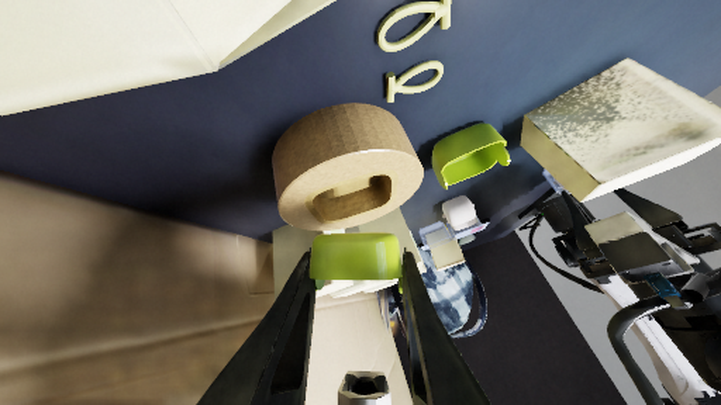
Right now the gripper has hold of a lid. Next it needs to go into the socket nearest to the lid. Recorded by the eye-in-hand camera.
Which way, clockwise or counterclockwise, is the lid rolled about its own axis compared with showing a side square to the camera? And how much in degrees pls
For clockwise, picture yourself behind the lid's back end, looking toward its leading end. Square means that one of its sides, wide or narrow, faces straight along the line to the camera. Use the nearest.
counterclockwise, 13°

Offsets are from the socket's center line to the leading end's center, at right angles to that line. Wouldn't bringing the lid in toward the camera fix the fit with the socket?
No

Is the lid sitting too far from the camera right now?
No

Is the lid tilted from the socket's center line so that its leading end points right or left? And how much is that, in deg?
right, 16°

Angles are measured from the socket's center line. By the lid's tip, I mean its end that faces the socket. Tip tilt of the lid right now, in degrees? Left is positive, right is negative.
-16°

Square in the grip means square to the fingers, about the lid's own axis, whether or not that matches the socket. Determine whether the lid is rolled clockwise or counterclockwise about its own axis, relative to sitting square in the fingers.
counterclockwise

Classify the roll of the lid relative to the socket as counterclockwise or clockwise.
counterclockwise

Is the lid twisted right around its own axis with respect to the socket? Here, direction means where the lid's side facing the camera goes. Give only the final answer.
no

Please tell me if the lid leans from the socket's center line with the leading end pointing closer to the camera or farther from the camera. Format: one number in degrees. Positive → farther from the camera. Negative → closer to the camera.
-16

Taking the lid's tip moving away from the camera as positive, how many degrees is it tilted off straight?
-16°
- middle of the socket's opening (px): (354, 200)
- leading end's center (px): (357, 233)
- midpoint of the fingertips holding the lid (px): (357, 255)
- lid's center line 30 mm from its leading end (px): (358, 289)
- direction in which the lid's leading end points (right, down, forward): [-0.02, -0.98, 0.17]
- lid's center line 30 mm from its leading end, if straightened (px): (374, 288)
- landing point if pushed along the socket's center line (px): (347, 199)
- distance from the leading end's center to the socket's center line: 5.9 mm
